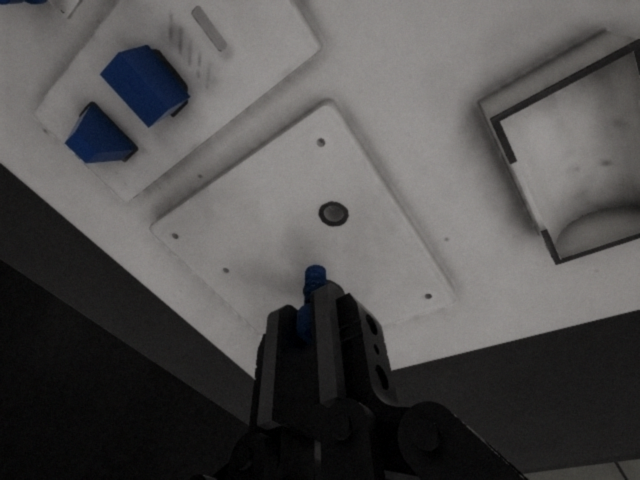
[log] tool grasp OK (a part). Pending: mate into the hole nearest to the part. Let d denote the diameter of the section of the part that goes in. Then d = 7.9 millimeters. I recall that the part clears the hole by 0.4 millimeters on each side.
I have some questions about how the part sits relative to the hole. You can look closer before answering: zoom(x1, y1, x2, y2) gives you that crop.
zoom(260, 190, 390, 320)
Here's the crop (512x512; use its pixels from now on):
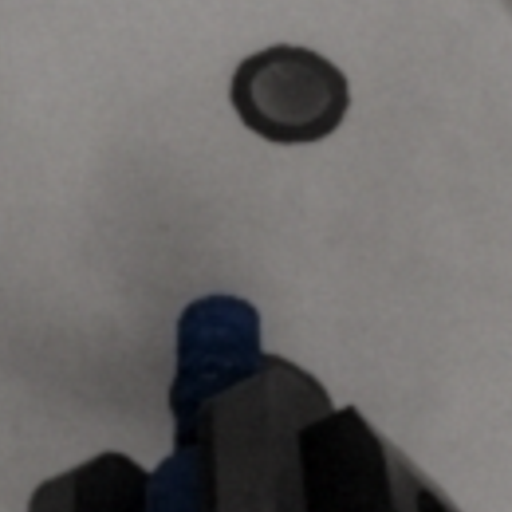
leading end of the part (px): (219, 321)
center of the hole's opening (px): (289, 96)
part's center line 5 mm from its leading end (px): (219, 359)
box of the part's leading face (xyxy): [177, 291, 260, 349]
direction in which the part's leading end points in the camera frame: [-0.01, -0.64, 0.77]
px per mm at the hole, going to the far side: 7.7
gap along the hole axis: 29.3 mm
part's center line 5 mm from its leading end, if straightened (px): (209, 356)
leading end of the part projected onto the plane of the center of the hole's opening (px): (265, 150)

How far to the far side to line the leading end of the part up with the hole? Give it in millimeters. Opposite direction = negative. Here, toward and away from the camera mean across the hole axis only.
-7.8

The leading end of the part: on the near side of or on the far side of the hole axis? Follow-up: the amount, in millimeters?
far side, 7.8 mm

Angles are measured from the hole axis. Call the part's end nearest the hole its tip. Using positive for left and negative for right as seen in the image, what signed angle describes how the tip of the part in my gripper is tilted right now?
11.0°

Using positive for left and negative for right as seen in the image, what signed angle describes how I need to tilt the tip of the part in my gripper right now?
-11.0°
